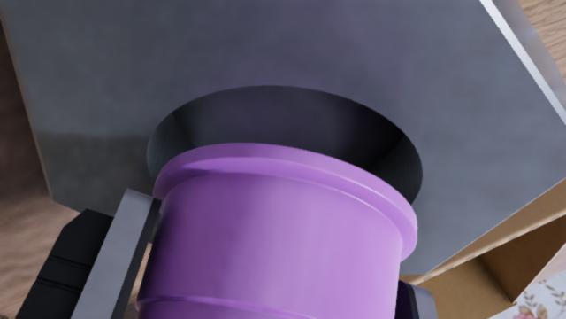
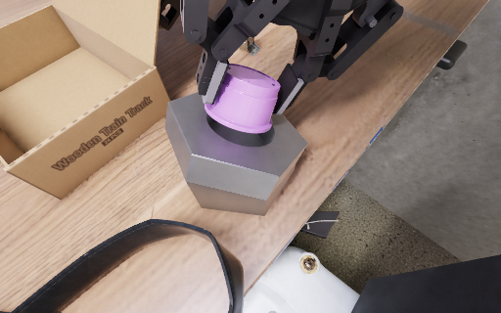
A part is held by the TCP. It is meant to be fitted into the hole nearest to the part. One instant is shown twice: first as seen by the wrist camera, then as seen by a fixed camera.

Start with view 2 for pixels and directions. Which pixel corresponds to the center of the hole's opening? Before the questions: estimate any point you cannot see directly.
(241, 123)

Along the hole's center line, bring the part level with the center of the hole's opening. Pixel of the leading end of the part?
(237, 119)

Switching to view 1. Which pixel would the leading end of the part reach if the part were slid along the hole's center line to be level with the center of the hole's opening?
(285, 197)

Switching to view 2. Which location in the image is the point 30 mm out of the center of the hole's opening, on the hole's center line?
(252, 91)

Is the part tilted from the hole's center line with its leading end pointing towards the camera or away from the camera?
Towards

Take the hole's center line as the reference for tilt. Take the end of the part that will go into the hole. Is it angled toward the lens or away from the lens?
Toward the lens

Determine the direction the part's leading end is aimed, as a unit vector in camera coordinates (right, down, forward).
[-0.32, 0.79, 0.52]

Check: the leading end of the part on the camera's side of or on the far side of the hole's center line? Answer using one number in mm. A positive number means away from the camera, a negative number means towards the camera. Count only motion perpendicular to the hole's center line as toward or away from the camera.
+2.8

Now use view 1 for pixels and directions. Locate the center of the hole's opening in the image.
(282, 183)

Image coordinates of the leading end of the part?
(283, 216)

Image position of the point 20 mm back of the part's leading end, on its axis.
(266, 305)

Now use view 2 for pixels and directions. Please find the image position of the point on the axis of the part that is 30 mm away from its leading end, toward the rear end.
(250, 80)

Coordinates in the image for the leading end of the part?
(238, 114)

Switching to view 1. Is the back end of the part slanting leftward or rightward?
It slants leftward.
